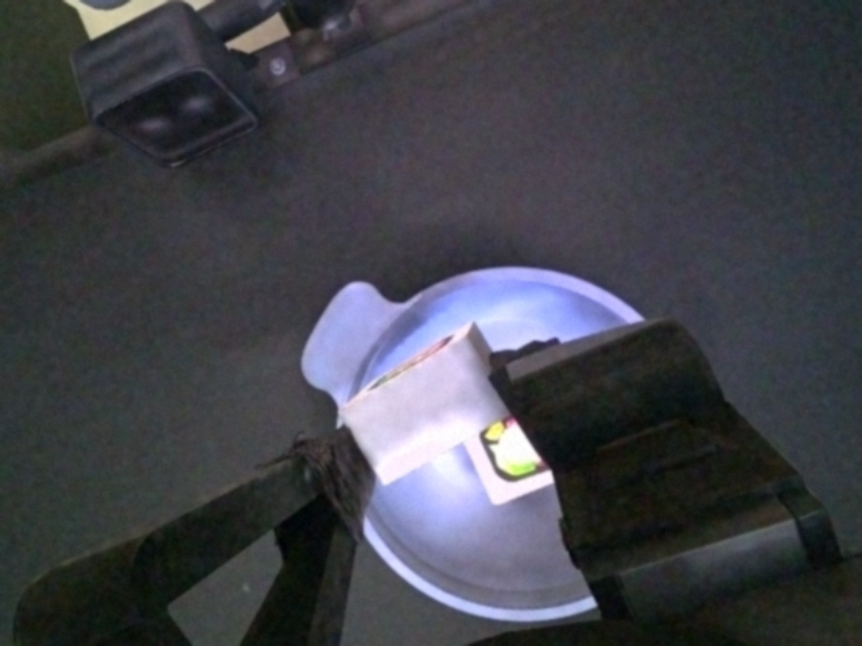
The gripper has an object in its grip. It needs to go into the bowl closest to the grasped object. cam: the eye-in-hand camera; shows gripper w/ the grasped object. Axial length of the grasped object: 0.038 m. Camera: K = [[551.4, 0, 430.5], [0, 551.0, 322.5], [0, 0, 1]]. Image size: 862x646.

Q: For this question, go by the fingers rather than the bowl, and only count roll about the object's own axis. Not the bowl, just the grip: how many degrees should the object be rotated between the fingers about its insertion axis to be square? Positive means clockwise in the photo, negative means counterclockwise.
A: 8.4°
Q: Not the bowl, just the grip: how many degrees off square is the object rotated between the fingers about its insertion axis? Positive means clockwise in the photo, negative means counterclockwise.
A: -8.4°
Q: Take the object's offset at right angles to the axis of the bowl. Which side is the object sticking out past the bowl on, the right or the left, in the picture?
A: left
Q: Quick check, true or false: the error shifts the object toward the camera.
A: True
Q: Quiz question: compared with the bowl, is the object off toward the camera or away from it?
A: Toward it
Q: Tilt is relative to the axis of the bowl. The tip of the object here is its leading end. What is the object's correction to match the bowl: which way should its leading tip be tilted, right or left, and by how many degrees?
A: Left, 1.6 degrees
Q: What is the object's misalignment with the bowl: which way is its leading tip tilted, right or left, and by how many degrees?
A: Right, 1.6 degrees
